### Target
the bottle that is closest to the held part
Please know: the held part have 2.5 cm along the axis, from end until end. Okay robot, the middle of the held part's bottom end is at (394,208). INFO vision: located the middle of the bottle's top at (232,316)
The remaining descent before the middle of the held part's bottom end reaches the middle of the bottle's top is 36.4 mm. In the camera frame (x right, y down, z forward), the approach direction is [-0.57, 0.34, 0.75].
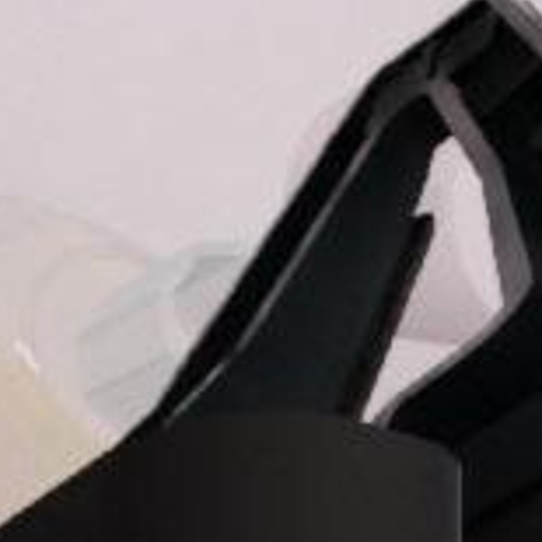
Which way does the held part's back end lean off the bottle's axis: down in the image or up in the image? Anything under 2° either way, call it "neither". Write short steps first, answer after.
Leading end at (394,208)
10 mm back along its center line: (462,208)
If it were straight, that would be at (465,171)
The difference has a component of 31.9 px down in the image
At about 12.76 px/mm, that's 31.9 / 12.76 = 2.5 mm
Its back end leans asin(2.5 / 10) = 14° that way, so its leading end points up in the image
Answer: down
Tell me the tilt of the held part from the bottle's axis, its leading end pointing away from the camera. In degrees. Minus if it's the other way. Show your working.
Leading end at (394,208)
10 mm back along its center line: (462,208)
If it were straight, that would be at (465,171)
The difference has a component of 16.2 px towards the camera
At about 9.59 px/mm, that's 16.2 / 9.59 = 1.7 mm
Its back end leans asin(1.7 / 10) = 10° that way, so its leading end points away from the camera
Answer: 10
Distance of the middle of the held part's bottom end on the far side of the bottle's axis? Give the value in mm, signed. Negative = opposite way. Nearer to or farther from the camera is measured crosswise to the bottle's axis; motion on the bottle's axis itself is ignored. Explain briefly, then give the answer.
Leading end at (394,208), bottle at (232,316)
Gap along the axis ≈ 36.4 mm
Pushed straight on, it lands at (187,318)
Its miss has a component of 40.9 px towards the camera
Scale that way ≈ 8.68 px/mm
Offset = 40.9 / 8.68 = 4.7 mm
Answer: -4.7
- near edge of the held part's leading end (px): (289,256)
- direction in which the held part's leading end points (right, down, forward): [-0.54, 0.05, 0.84]
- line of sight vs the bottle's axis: 33°
